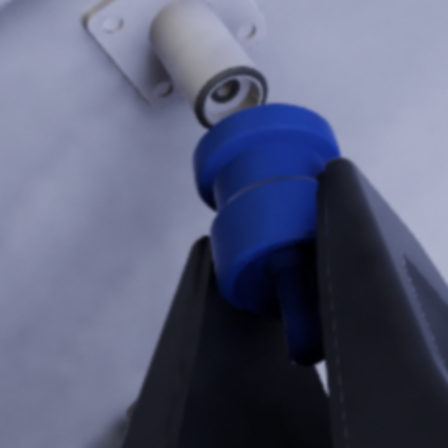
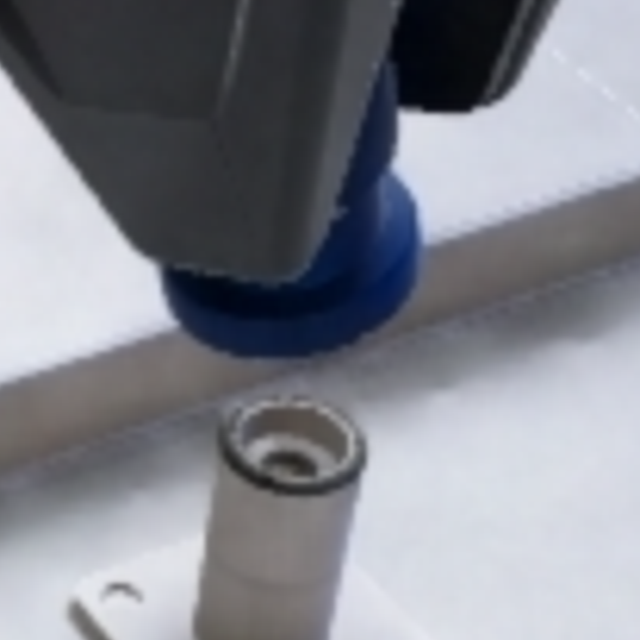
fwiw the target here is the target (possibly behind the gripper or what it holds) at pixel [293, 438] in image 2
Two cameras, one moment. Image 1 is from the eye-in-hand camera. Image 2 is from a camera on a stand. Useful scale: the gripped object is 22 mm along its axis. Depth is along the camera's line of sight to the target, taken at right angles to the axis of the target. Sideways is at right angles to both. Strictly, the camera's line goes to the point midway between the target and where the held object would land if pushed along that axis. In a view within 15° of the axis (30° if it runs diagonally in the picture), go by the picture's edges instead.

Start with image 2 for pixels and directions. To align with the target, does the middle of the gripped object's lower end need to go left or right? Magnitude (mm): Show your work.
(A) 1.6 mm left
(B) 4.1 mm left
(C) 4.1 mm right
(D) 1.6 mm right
Leading end at [291, 271], target at [293, 438]
Gap along the axis ≈ 10.1 mm
Pushed straight on, it lands at [267, 417]
Its miss has a component of 29.0 px left
Scale that way ≈ 17.82 px/mm
Offset = 29.0 / 17.82 = 1.6 mm
Answer: D

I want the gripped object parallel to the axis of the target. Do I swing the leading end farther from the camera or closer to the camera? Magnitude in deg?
10 degrees closer

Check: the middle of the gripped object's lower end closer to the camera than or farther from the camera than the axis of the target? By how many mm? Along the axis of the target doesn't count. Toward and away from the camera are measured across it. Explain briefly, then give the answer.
Image 2: leading end at [291, 271], target at [293, 438]
Image 1: leading end at [264, 151], target at [233, 102]
Let g be the gap along the axis, d the offset away from image 2's camera, and s the offset to the right in image 2
s ≈ -1.6 mm
In image 2 it looks 8.7 mm out along the axis: 0.77 g + 0.64 d + 0.01 s = 8.7
In image 1 it looks 5.6 mm out along the axis: 0.7 g - 0.54 d + 0.46 s = 5.6
Solving: g = 10.1 mm, d = 1.4 mm
Answer: 1.4 mm farther

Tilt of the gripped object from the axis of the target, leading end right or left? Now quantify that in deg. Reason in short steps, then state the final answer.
Leading end at [291, 271]
10 mm back along its center line: [268, 128]
If it were straight, that would be at [317, 110]
The difference has a component of 44.8 px left
At about 19.85 px/mm, that's 44.8 / 19.85 = 2.3 mm
Its tail end leans asin(2.3 / 10) = 13° that way, so its leading end points right
Answer: 13 degrees right
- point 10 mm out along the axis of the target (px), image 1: [274, 161]
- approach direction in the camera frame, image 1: [-0.42, -0.56, 0.71]
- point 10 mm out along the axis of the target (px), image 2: [318, 294]
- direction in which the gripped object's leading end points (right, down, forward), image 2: [0.22, 0.61, 0.76]
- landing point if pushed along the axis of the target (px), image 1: [222, 91]
